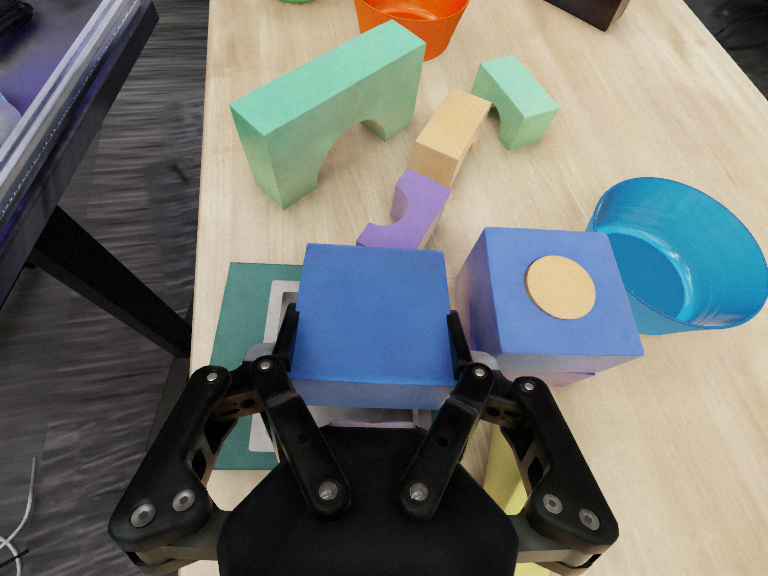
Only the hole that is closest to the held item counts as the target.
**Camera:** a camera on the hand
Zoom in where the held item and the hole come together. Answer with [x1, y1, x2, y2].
[110, 186, 500, 576]
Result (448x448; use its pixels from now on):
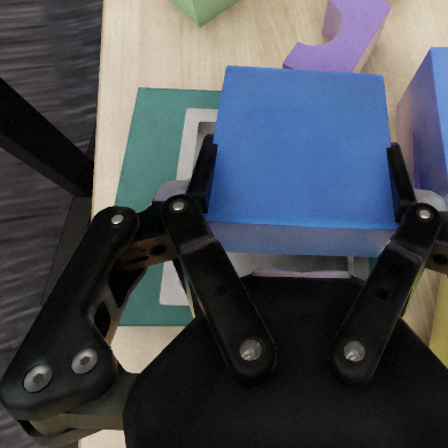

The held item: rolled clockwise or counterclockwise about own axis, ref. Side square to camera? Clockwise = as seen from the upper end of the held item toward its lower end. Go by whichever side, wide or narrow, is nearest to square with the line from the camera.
counterclockwise

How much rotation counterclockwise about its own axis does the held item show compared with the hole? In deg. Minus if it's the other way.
-1

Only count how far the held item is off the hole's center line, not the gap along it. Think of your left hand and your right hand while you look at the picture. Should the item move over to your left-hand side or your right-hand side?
It should move over to the left-hand side.

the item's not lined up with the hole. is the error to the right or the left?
to the right

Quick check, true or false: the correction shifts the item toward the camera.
True

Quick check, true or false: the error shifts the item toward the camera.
False

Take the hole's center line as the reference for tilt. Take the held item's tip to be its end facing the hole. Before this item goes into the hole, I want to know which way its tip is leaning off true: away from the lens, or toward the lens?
Toward the lens

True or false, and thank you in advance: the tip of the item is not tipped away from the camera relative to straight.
True

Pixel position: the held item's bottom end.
[299, 177]

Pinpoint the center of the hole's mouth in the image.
[271, 199]

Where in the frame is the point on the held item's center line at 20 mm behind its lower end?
[301, 157]

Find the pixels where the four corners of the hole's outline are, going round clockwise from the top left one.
[198, 120], [349, 126], [354, 289], [177, 287]

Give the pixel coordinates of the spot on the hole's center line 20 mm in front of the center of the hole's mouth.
[271, 187]

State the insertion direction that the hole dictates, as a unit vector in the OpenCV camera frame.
[-0.08, 0.43, 0.90]

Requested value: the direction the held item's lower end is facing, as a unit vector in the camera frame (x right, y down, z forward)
[-0.08, 0.57, 0.82]

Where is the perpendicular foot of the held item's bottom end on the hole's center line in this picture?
[271, 195]

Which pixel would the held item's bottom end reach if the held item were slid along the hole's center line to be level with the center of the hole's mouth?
[298, 181]
